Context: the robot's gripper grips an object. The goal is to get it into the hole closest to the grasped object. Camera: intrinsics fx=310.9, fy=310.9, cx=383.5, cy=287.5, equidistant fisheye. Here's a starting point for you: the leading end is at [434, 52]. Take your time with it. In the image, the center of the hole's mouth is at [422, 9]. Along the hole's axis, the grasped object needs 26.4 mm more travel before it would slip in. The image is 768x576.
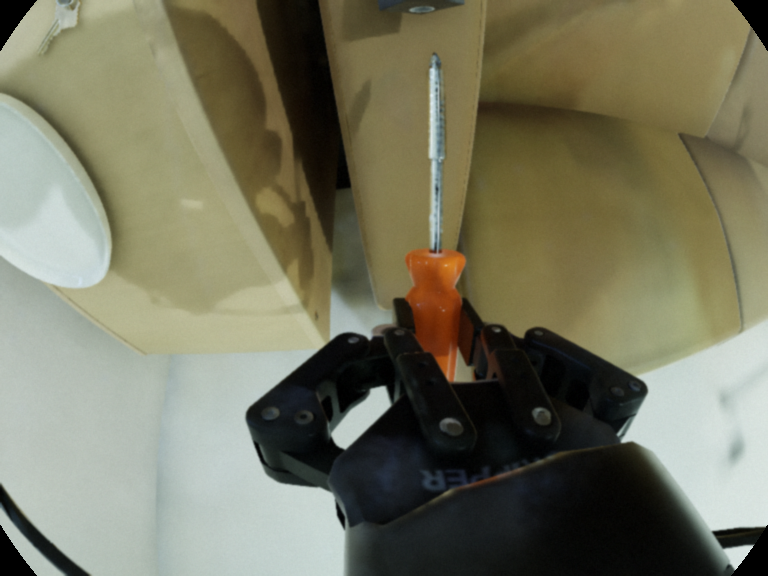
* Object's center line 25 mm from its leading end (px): [435, 96]
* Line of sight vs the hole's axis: 76.2°
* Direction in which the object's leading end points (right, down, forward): [-0.01, -0.96, -0.29]
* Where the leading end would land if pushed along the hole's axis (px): [429, 5]
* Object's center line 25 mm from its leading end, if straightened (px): [438, 98]

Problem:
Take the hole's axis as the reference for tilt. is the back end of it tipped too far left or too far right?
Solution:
left

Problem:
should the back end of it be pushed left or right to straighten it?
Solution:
right

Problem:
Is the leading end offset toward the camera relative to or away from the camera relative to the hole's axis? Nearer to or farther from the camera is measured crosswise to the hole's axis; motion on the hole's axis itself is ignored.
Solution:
Toward

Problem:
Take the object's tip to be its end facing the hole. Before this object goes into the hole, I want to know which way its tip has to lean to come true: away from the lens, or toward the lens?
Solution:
Toward the lens
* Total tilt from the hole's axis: 20.6°
